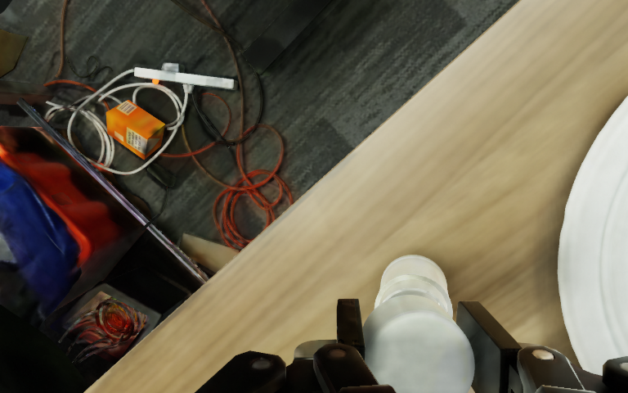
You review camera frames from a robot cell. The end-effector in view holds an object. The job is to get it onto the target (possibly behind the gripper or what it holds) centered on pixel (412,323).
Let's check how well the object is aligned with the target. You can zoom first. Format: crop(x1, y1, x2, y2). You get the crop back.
crop(310, 183, 520, 393)
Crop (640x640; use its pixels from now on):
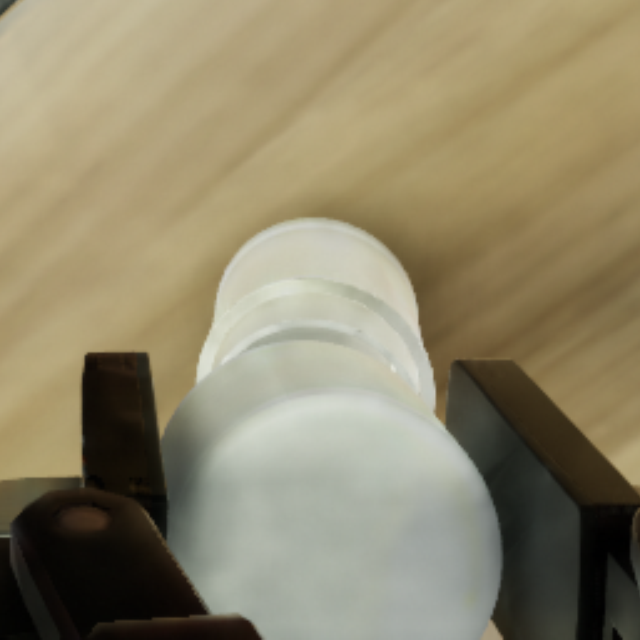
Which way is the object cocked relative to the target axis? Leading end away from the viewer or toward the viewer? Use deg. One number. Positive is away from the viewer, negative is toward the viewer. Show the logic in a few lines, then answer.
Leading end at (300, 488)
20 mm back along its center line: (339, 563)
If it were straight, that would be at (299, 580)
The difference has a component of 17.6 px toward the viewer
At about 9.81 px/mm, that's 17.6 / 9.81 = 1.8 mm
Its rear end leans asin(1.8 / 20) = 5° that way, so its leading end points away from the viewer
Answer: 5
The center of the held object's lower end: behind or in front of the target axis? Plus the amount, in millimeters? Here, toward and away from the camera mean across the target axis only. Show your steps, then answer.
Leading end at (300, 488), target at (313, 426)
Gap along the axis ≈ 37.4 mm
Pushed straight on, it lands at (303, 365)
Its miss has a component of 60.7 px toward the viewer
Scale that way ≈ 7.15 px/mm
Offset = 60.7 / 7.15 = 8.5 mm
Answer: 8.5 mm in front
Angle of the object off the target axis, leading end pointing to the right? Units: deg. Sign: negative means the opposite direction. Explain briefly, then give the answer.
Leading end at (300, 488)
20 mm back along its center line: (339, 563)
If it were straight, that would be at (299, 580)
The difference has a component of 40.1 px to the right
At about 10.68 px/mm, that's 40.1 / 10.68 = 3.8 mm
Its rear end leans asin(3.8 / 20) = 11° that way, so its leading end points to the left
Answer: -11
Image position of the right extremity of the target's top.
(428, 433)
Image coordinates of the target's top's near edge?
(314, 319)
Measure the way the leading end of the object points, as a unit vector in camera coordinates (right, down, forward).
[0.01, -0.05, 1.00]
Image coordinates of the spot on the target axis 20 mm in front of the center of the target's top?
(313, 492)
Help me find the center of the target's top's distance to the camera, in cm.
20.9 cm
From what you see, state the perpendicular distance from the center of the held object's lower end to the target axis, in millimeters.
8.6
